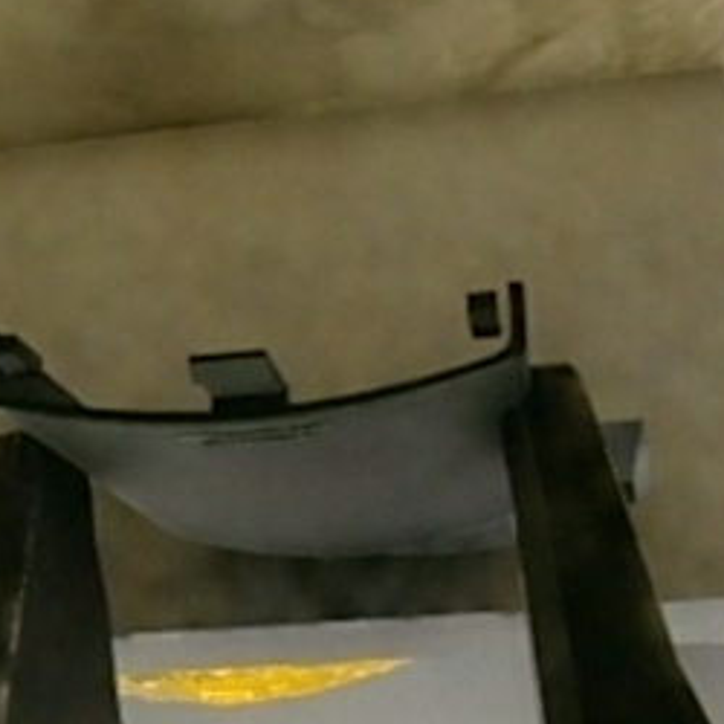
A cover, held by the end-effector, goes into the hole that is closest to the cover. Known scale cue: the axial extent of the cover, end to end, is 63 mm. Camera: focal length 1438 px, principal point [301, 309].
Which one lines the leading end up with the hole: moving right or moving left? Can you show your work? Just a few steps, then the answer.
Leading end at [353, 517], hole at [443, 493]
Gap along the axis ≈ 1.3 mm
Pushed straight in, it lands at [355, 519]
Its miss has a component of 89.0 px left
Scale that way ≈ 9.47 px/mm
Offset = 89.0 / 9.47 = 9.4 mm
=> right
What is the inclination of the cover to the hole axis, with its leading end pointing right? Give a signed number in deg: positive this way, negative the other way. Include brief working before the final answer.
Leading end at [353, 517]
50 mm back along its center line: [262, 390]
If it were straight, that would be at [249, 390]
The difference has a component of 13.1 px right
At about 13.56 px/mm, that's 13.1 / 13.56 = 1.0 mm
Its rear end leans asin(1.0 / 50) = 1° that way, so its leading end points left
=> -1
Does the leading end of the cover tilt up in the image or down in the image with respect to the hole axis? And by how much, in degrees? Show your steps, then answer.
Leading end at [353, 517]
50 mm back along its center line: [262, 390]
If it were straight, that would be at [249, 390]
The difference has a component of 0.0 px down in the image
At about 13.36 px/mm, that's 0.0 / 13.36 = 0.0 mm
Its rear end leans asin(0.0 / 50) = 0° that way
=> 0°
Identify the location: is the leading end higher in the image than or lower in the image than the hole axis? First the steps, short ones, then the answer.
Leading end at [353, 517], hole at [443, 493]
Gap along the axis ≈ 1.3 mm
Pushed straight in, it lands at [355, 519]
Its miss has a component of 23.2 px down in the image
Scale that way ≈ 9.42 px/mm
Offset = 23.2 / 9.42 = 2.5 mm
=> lower
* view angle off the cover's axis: 13°
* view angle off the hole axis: 12°
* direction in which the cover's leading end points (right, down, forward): [0.16, 0.32, 0.93]
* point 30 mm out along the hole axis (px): [411, 423]
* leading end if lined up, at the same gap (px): [442, 491]
